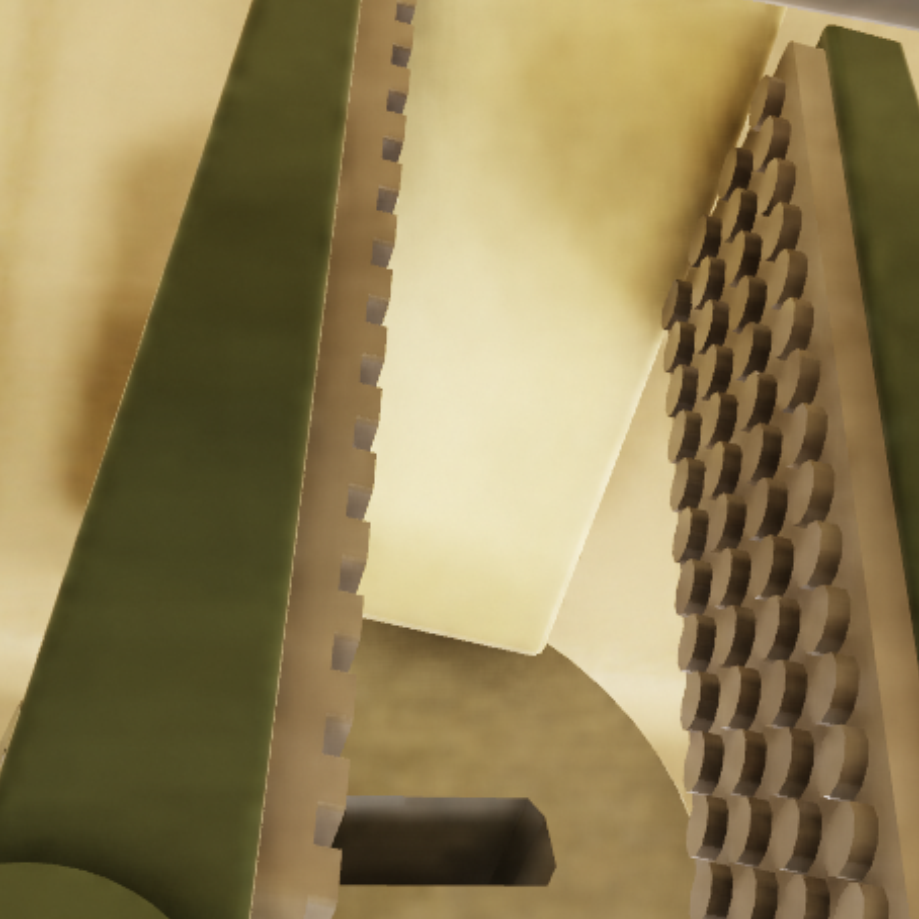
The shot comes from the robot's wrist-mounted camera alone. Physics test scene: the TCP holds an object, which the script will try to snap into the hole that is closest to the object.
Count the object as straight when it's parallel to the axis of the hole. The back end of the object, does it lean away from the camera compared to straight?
Yes

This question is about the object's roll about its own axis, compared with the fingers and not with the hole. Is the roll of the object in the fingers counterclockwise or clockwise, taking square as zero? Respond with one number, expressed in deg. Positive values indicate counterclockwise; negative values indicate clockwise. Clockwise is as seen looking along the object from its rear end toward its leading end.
-0.6

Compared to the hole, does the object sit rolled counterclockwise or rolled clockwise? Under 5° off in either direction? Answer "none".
Clockwise

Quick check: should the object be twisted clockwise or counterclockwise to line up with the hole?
counterclockwise

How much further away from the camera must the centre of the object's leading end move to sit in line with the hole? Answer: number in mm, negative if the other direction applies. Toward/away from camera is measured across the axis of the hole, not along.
-17.4

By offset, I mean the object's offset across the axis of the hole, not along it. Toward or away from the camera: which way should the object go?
Toward the camera

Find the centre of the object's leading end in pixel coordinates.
(386, 615)

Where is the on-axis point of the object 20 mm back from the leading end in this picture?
(461, 379)

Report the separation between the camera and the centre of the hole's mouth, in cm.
14.9 cm

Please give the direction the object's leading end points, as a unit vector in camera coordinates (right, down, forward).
[-0.26, 0.79, 0.55]

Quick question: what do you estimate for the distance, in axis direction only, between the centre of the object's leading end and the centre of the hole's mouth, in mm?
2.2

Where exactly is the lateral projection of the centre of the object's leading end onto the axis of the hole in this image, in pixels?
(368, 820)

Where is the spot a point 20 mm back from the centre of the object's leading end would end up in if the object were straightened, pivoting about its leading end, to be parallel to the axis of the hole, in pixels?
(457, 413)

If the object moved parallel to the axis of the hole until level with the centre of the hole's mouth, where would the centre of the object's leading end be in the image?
(379, 634)

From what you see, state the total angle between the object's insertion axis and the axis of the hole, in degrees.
10.4

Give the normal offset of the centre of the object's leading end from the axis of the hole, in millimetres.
17.8
